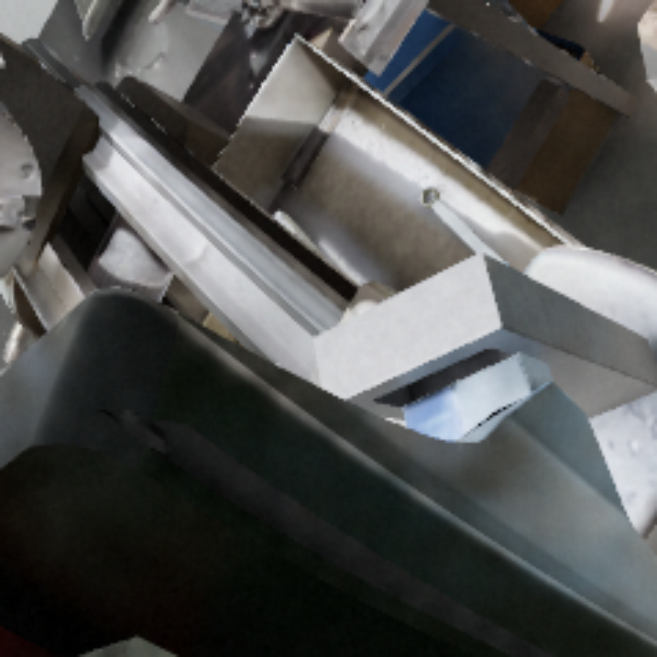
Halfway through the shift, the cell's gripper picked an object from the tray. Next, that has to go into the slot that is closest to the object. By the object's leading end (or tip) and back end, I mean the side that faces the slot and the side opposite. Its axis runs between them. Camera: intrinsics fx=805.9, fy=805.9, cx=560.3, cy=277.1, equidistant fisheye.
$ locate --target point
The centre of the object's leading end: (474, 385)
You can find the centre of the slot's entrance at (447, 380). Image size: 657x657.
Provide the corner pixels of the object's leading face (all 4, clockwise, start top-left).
(399, 405), (518, 351), (550, 364), (437, 415)
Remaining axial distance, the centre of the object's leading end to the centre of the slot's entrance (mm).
3 mm
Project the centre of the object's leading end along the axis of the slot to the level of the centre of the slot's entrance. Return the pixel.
(471, 373)
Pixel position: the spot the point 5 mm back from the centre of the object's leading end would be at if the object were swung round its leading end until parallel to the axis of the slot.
(480, 408)
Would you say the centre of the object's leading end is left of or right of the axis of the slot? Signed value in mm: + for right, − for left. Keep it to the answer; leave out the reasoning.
5
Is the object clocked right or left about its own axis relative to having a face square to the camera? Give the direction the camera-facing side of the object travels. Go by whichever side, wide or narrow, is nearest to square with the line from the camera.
Left
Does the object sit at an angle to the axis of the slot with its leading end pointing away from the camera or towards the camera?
Away
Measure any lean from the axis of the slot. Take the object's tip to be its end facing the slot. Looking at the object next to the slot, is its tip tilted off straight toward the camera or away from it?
Its tip is tilted off away from the camera.
